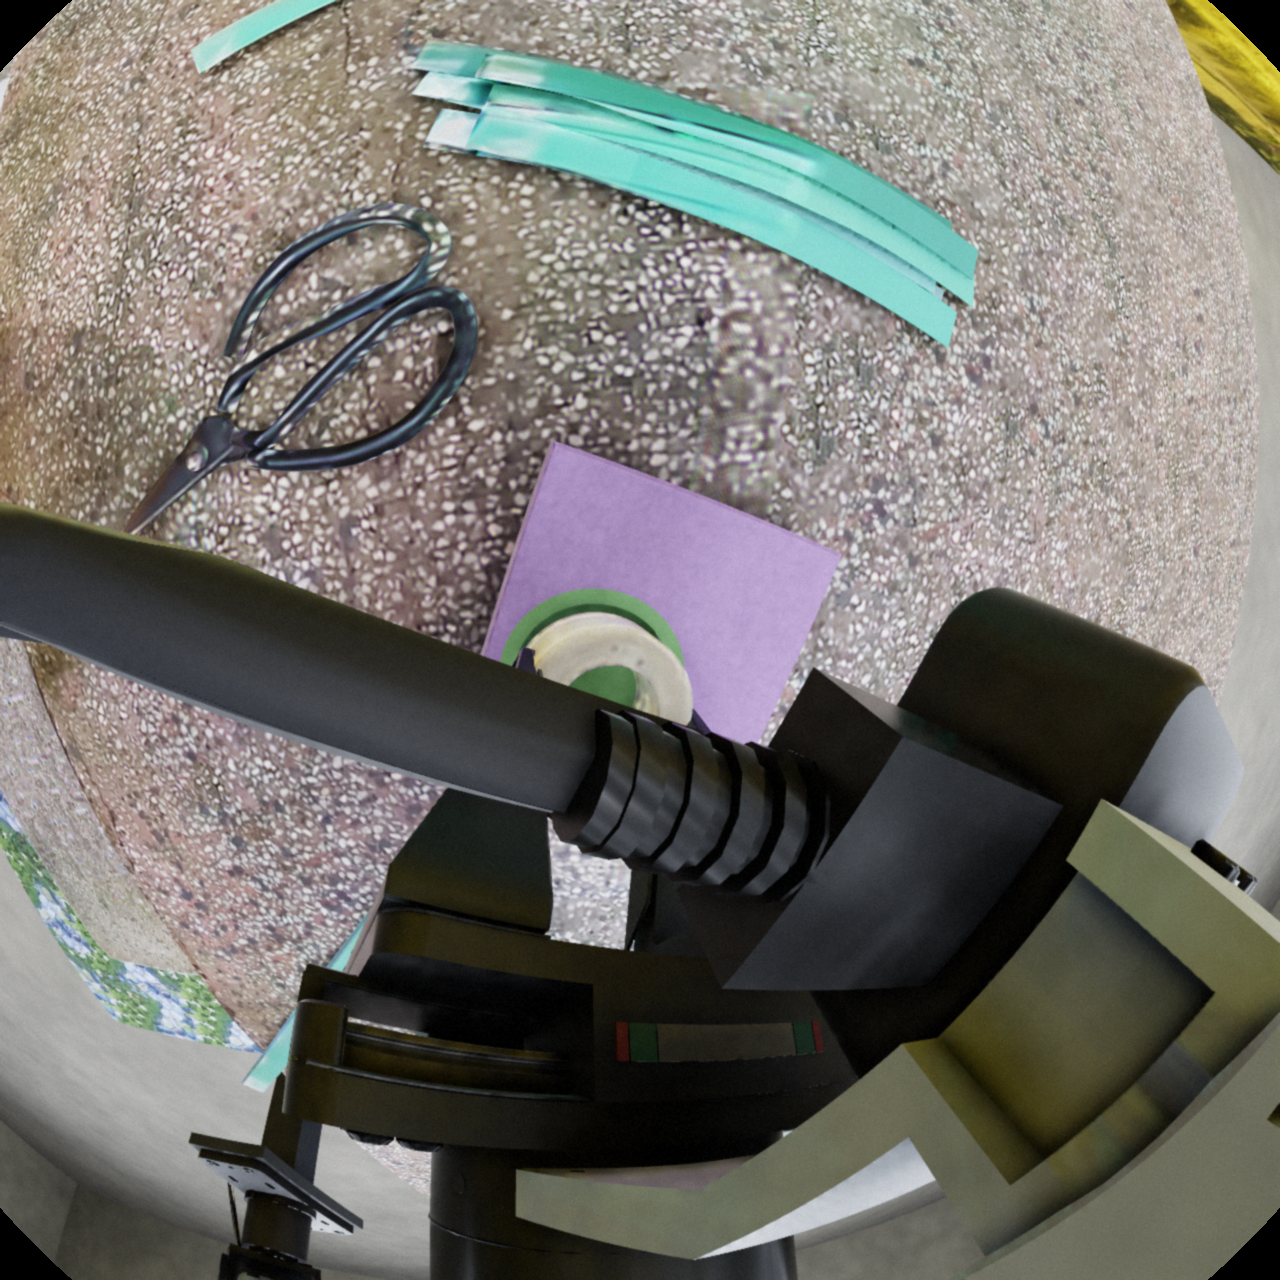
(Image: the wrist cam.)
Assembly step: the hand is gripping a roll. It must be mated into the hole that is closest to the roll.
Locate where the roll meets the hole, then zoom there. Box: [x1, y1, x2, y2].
[440, 520, 770, 850]
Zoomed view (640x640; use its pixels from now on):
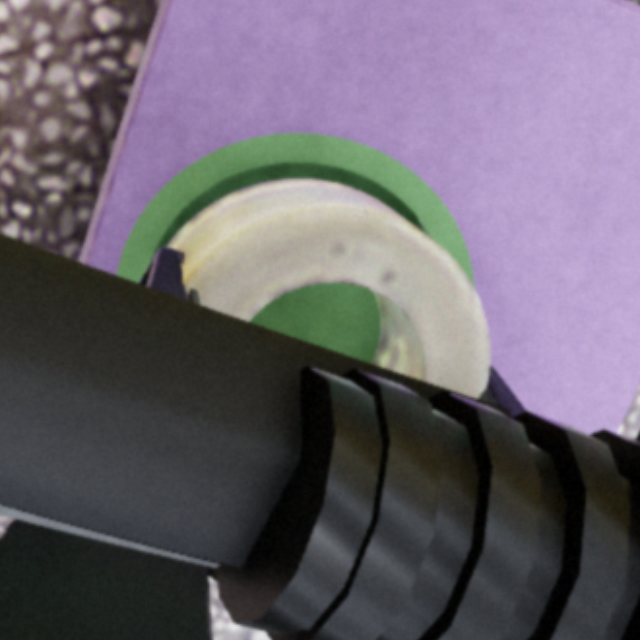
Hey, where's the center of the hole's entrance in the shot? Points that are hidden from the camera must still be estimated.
(297, 309)
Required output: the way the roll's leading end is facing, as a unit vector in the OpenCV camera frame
[-0.30, -0.25, 0.92]
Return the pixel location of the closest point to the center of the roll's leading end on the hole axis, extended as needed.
(308, 349)
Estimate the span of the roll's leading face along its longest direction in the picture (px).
309 px
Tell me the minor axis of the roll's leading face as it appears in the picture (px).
288 px
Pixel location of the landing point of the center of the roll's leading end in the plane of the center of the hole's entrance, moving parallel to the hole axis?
(283, 292)
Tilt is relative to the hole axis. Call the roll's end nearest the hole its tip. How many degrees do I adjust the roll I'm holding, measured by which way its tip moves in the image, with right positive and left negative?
8°
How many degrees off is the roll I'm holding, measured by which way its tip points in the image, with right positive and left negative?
-8°
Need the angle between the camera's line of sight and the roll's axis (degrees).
24 degrees
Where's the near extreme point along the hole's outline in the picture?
(259, 165)
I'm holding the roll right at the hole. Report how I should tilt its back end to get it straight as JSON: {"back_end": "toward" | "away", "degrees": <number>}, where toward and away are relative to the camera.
{"back_end": "away", "degrees": 2}
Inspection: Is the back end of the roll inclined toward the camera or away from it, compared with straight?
The back end is inclined 2° toward the camera.
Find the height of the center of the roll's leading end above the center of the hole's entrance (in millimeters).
13.8 mm
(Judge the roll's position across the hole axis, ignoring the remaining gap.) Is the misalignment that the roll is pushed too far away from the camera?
No
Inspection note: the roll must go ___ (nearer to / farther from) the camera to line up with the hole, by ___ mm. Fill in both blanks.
Farther from, 3.1 mm
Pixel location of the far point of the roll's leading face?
(331, 464)
